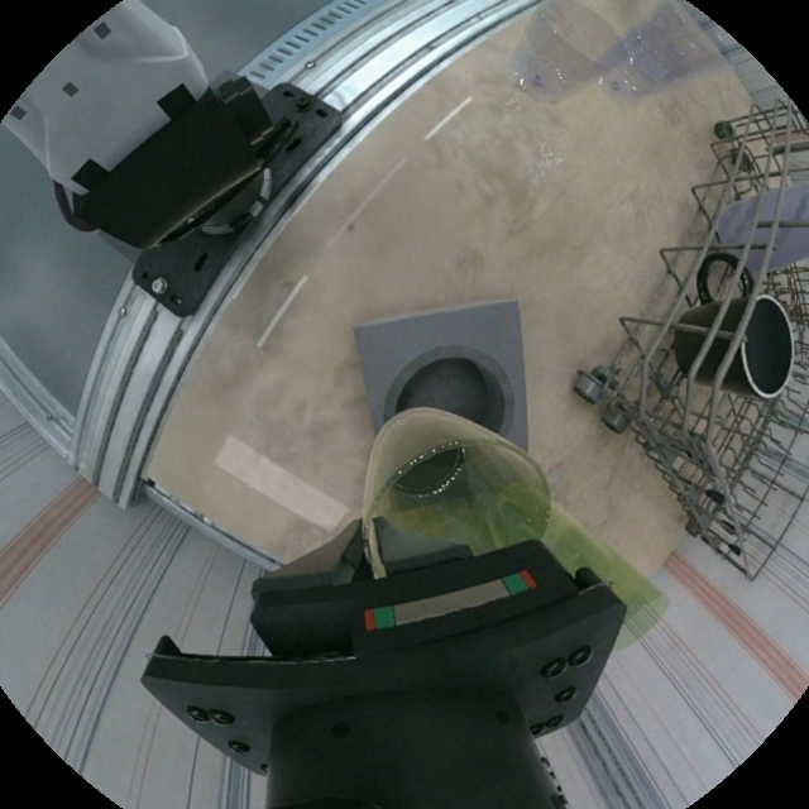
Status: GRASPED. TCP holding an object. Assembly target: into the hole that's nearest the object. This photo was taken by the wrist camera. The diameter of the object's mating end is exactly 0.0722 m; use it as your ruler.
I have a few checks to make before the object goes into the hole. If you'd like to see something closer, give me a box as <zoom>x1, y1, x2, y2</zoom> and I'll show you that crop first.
<zoom>300, 340, 600, 640</zoom>
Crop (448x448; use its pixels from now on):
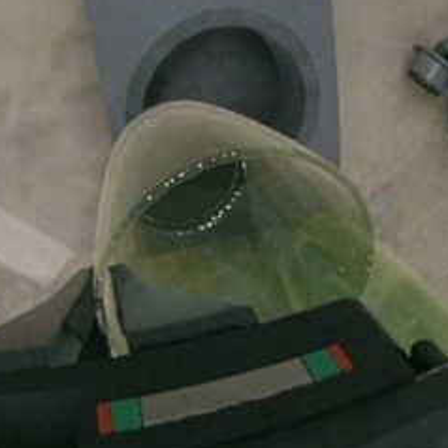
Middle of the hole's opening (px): x=227, y=111
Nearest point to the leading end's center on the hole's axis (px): x=235, y=119
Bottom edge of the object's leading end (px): x=178, y=231
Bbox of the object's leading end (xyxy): [108, 100, 246, 231]

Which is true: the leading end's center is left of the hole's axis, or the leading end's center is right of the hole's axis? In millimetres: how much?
24.3 mm left

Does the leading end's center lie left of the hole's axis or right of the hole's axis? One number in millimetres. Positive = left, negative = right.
+24.3
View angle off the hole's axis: 25 degrees
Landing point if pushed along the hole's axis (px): x=174, y=158
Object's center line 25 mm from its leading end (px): x=192, y=192

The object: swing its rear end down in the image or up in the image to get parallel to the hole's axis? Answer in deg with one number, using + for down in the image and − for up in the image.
+3

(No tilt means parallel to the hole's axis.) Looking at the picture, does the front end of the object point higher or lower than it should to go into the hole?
lower
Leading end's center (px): x=179, y=169

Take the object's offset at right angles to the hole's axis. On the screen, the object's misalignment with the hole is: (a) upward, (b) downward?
(b) downward
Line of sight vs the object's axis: 25 degrees

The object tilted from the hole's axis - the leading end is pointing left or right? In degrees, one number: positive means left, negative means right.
+1
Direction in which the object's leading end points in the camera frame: [-0.17, -0.23, 0.96]
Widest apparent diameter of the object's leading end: 141 px
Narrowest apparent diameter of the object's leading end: 128 px
